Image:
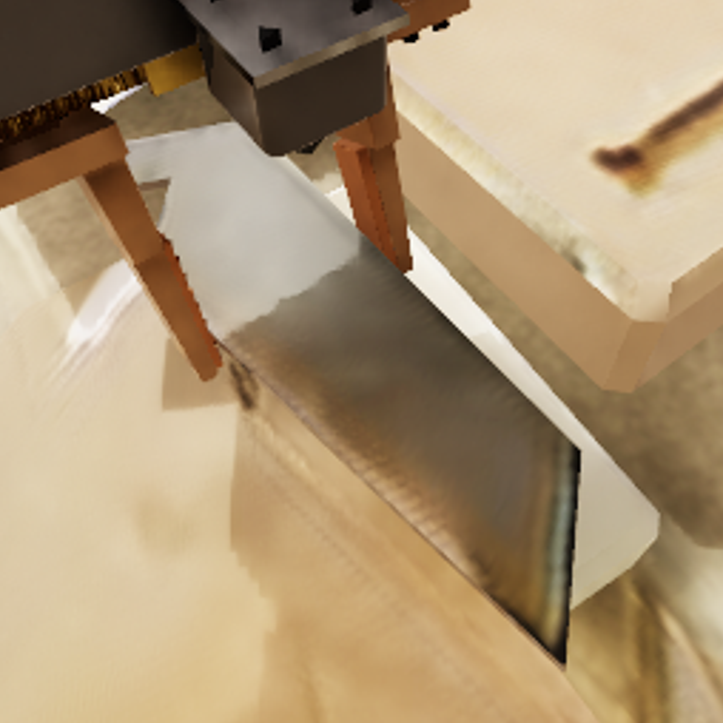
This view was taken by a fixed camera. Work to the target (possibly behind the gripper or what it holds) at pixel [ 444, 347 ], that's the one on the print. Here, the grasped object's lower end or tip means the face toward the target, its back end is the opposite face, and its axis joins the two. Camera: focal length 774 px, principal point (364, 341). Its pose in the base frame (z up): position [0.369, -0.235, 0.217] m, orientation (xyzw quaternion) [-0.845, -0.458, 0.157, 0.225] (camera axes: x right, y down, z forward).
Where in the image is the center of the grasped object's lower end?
(301, 315)
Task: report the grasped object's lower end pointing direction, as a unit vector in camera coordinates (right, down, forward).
[0.13, 0.63, 0.77]
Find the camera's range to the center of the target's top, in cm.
21.4 cm
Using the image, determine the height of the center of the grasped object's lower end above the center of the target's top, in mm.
25.4 mm
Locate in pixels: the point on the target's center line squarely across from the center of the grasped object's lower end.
(447, 294)
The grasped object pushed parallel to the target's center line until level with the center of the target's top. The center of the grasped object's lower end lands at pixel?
(313, 367)
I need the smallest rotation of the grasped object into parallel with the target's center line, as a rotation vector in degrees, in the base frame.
[0, 9, 0]
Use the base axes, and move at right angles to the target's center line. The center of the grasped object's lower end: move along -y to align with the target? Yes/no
no
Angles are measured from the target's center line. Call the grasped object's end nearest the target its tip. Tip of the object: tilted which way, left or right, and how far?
4° to the right
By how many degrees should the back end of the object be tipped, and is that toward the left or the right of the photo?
4°, toward the right.
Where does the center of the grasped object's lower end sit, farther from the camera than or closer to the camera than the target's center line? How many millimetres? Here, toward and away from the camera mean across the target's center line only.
closer, 2.7 mm
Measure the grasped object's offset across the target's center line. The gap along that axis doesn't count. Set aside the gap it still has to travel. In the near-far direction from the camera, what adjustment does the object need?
Move it farther from the camera.
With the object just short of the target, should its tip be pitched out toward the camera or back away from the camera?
Back away from the camera
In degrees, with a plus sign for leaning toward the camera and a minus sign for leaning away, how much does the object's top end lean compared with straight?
-8°
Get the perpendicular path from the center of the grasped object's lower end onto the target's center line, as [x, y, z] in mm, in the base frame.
[14.9, 33.1, 0.0]
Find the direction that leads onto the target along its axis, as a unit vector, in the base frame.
[0.00, 0.00, -1.00]
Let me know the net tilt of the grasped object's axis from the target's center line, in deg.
9°
